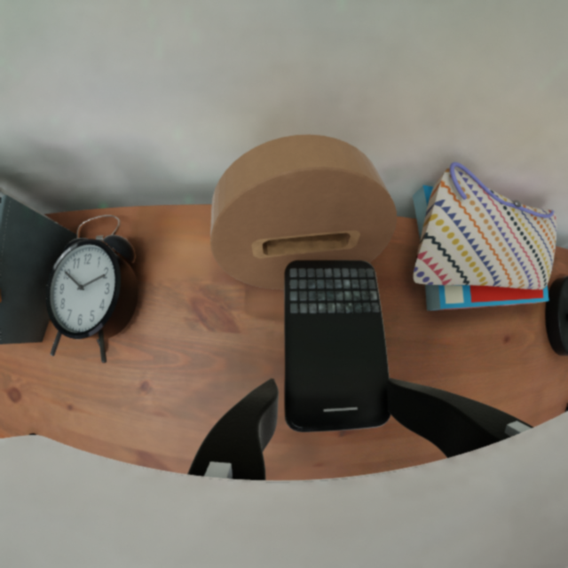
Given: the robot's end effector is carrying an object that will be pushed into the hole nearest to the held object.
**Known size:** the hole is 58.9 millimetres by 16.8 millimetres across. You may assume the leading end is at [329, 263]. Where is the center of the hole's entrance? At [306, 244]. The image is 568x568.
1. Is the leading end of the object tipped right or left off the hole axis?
right

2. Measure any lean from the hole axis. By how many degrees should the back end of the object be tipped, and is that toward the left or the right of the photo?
8°, toward the right.
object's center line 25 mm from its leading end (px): [332, 299]
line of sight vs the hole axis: 54 degrees
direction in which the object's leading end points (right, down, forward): [0.00, -0.89, 0.45]
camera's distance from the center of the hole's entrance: 18.7 cm
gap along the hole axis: 1.7 cm
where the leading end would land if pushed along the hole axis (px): [323, 242]
